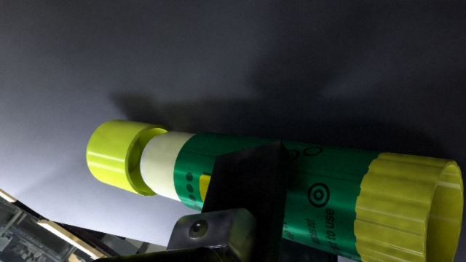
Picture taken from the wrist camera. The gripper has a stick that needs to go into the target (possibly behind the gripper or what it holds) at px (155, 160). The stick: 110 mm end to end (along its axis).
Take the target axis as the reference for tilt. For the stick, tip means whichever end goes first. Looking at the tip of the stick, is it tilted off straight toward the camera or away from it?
Away
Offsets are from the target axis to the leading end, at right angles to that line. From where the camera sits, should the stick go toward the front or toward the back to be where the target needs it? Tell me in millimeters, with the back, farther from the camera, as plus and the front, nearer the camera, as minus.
-1.7 mm
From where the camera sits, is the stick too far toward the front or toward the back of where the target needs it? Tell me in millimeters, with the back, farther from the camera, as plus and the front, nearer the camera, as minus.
+1.7 mm
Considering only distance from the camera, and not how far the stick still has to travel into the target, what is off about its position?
It is too far from the camera
